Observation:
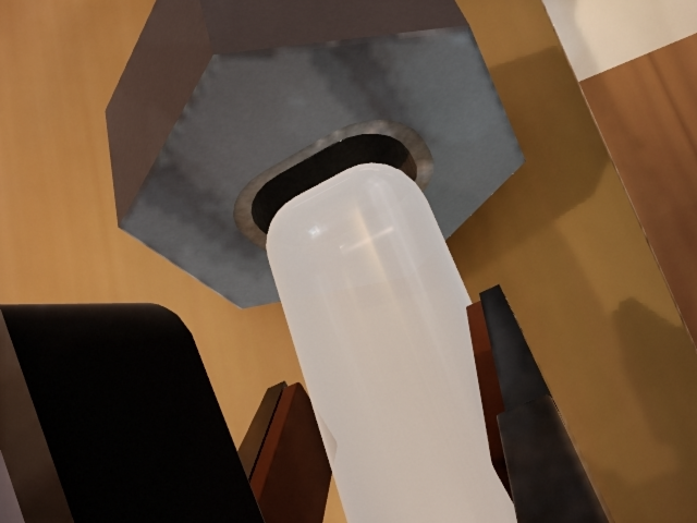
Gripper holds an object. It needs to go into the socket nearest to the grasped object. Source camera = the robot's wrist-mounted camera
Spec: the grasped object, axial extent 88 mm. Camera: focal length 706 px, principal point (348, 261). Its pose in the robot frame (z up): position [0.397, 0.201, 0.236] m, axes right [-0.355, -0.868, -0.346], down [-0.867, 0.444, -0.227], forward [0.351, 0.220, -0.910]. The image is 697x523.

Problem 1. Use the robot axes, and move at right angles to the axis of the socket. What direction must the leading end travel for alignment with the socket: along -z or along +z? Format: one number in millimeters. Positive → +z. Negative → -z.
-1.9

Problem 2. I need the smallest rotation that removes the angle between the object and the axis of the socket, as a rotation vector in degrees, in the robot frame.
[0, 8, 1]

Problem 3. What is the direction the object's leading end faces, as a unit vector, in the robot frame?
[1.00, -0.02, -0.10]

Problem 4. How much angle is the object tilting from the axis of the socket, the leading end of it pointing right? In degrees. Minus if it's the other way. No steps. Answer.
-1.0

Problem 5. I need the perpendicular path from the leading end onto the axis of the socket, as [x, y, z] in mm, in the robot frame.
[-0.5, 0.3, -1.9]

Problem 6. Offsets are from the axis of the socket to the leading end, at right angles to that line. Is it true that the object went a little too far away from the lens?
No

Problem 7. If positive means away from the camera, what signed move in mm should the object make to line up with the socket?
+2.0 mm

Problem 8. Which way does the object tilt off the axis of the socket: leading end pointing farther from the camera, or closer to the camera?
closer

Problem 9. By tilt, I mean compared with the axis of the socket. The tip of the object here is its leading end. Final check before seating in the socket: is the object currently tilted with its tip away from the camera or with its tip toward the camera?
It is tilted with its tip 7.8° toward the camera.
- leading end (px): (333, 191)
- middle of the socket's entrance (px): (335, 194)
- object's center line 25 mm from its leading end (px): (371, 294)
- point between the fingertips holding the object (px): (398, 377)
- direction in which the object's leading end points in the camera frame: [-0.31, -0.85, 0.43]
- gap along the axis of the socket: 0.7 mm
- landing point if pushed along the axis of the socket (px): (332, 188)
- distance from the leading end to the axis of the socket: 2.0 mm
